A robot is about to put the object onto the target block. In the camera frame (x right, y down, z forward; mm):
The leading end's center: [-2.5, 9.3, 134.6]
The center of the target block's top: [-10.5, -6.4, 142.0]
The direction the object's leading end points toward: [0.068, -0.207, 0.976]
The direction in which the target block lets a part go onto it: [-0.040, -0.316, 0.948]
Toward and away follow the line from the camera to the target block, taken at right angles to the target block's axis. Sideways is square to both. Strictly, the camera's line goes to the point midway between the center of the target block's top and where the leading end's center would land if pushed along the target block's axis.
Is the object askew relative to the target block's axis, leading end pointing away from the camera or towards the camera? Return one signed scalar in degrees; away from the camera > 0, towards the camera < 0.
6

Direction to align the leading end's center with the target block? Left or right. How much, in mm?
left, 7.8 mm

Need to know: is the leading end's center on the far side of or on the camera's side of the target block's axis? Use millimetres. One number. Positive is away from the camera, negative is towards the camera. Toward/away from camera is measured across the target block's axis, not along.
12.3

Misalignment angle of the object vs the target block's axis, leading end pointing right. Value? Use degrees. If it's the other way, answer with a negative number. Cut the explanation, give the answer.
6
